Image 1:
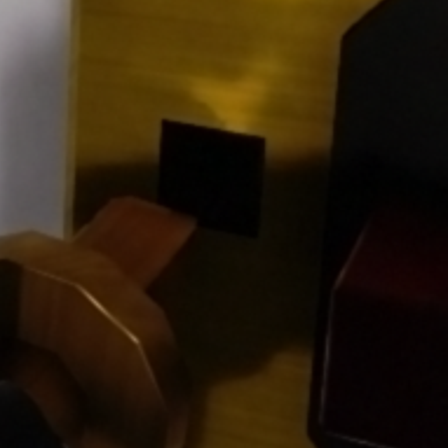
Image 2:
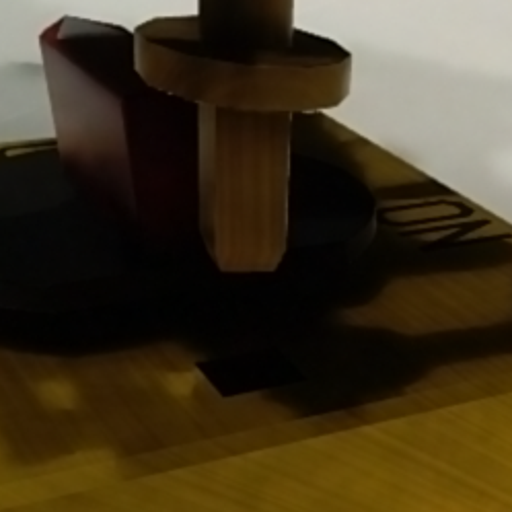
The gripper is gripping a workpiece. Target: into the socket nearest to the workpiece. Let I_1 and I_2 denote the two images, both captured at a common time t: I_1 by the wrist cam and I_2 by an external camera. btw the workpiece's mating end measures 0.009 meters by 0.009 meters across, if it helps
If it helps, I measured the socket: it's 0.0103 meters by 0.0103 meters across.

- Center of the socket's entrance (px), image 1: x=209, y=178
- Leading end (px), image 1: x=159, y=236
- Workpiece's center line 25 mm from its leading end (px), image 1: x=41, y=380
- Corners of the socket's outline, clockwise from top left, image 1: x=166, y=124, x=260, y=141, x=253, y=233, x=161, y=214
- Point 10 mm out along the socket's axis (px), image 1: x=179, y=213
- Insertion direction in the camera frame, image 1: [0.38, -0.22, 0.90]
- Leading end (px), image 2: x=241, y=262
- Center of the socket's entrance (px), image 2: x=250, y=371
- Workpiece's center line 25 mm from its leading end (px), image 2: x=245, y=57
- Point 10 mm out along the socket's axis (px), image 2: x=243, y=301
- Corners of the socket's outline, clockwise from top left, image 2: x=199, y=364, x=273, y=350, x=302, y=379, x=226, y=394
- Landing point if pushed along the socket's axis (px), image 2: x=252, y=371
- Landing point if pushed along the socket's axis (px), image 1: x=208, y=180

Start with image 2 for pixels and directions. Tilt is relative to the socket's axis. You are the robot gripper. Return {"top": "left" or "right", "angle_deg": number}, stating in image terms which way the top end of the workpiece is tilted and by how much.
{"top": "right", "angle_deg": 6}

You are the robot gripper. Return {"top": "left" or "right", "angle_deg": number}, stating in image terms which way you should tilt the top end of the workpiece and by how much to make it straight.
{"top": "left", "angle_deg": 6}

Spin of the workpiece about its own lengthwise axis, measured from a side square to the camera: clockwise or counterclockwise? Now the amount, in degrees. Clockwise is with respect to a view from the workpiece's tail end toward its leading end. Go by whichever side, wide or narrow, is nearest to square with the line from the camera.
Counterclockwise, 15°

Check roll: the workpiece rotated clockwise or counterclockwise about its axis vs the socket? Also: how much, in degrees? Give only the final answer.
Clockwise, 6°
